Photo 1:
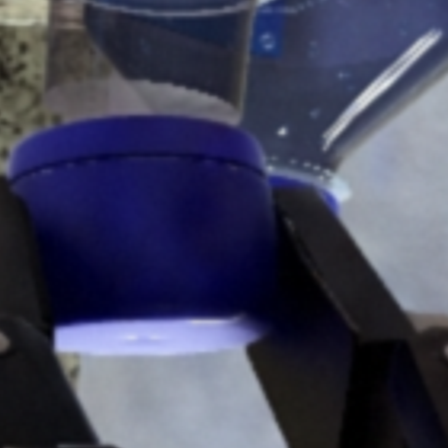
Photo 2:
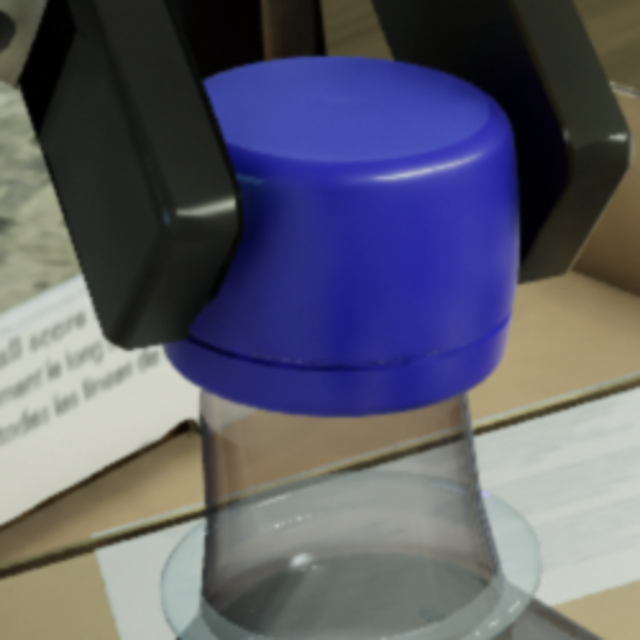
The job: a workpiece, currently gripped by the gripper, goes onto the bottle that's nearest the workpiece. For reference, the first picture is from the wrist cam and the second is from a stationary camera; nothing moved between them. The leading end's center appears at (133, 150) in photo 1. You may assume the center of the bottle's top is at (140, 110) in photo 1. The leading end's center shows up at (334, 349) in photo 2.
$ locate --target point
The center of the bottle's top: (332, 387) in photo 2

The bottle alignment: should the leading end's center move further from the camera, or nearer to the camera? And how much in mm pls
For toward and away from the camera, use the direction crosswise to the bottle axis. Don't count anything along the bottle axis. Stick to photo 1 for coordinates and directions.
1.6 mm nearer

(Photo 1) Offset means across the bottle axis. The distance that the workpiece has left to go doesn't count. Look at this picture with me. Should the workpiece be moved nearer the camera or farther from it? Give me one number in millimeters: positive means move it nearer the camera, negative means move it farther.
+1.6 mm

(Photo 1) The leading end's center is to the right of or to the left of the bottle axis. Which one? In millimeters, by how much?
0.4 mm left

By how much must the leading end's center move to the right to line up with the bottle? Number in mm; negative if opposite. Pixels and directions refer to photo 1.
0.4

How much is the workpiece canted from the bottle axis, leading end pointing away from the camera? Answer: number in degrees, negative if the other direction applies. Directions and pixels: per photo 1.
1

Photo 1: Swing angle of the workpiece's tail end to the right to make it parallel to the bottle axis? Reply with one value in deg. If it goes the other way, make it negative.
-8

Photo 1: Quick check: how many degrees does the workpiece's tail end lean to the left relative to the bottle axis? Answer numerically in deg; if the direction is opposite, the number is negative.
-8

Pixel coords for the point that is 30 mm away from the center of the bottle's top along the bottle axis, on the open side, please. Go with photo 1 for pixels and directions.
(114, 370)

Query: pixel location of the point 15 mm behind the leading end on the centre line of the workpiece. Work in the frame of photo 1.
(139, 278)

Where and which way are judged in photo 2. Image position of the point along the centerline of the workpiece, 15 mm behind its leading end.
(337, 184)

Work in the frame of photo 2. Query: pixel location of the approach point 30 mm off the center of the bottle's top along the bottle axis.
(299, 69)

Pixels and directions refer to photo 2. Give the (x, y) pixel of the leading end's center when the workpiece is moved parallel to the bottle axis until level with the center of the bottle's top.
(338, 395)

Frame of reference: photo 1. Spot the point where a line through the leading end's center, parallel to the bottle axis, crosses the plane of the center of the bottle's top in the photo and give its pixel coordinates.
(136, 114)
